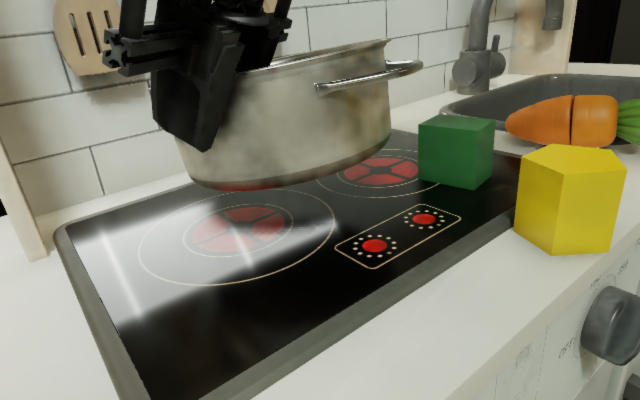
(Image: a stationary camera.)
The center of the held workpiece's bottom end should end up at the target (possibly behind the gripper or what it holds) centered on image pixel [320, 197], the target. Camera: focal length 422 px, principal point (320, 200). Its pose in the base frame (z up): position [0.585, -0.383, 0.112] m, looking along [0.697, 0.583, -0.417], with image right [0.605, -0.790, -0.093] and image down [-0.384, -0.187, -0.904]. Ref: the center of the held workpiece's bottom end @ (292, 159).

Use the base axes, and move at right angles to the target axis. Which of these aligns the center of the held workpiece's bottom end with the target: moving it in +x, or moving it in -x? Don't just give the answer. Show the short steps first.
Move right ≈ 13.9 mm, along [0.66, -0.75, 0.00]
Move away from the camera ≈ 17.1 mm, along [0.75, 0.66, 0.00]
x: 13.9 × 0.66 + 17.1 × 0.75 = 22.0 mm
Answer: +x
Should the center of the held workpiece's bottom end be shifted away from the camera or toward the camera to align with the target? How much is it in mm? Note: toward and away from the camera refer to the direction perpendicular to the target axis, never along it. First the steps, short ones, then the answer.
Bottom at (292, 159), target at (320, 197)
Gap along the axis ≈ 32.5 mm
Pushed straight on, it lands at (299, 212)
Its miss has a component of 12.0 px toward the camera
Scale that way ≈ 0.7 px/mm
Offset = 12.0 / 0.7 = 17.1 mm
Answer: Away, 17.1 mm
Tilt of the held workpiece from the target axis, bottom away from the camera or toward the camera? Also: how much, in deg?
Toward, 4°
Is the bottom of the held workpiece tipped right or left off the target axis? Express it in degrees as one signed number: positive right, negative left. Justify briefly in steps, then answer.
Bottom at (292, 159)
50 mm back along its center line: (271, 66)
If it were straight, that would be at (280, 66)
The difference has a component of 9.2 px left
At about 1.97 px/mm, that's 9.2 / 1.97 = 4.7 mm
Its top leans asin(4.7 / 50) = 5° that way, so its bottom points right
Answer: 5
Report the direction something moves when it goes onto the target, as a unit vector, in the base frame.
[0.00, 0.00, -1.00]
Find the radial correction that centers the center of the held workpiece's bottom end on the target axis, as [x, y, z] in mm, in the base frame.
[22.0, 0.8, 0.0]
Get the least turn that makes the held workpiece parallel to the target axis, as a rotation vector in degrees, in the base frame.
[7, 0, 0]
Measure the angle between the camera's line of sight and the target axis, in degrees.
66°
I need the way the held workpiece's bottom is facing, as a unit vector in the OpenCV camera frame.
[0.19, 0.92, 0.35]
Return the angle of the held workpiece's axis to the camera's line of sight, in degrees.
76°
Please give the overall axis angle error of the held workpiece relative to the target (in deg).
7°
